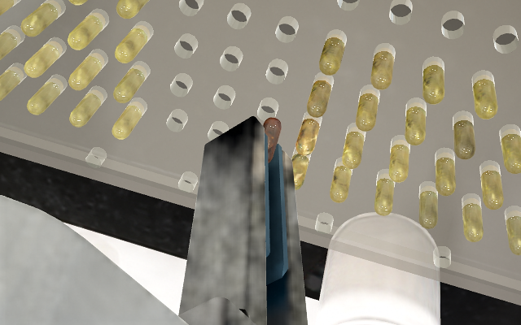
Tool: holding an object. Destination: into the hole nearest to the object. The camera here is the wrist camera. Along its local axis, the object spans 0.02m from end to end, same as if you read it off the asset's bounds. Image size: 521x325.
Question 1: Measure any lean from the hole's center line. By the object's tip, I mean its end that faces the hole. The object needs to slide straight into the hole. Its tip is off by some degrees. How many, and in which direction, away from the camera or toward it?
8.7 degrees, toward the camera.

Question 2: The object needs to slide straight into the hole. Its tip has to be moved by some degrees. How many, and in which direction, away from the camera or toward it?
8.7 degrees, away from the camera.

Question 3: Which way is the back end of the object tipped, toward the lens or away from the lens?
Away from the lens

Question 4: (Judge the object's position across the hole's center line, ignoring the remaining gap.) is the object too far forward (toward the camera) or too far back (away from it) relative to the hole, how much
too far forward, 3 mm

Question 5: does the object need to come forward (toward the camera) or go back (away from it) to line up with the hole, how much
back, 3 mm

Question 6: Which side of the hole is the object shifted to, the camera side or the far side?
The camera side, 3 mm.

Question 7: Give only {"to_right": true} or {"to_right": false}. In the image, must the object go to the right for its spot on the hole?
{"to_right": false}
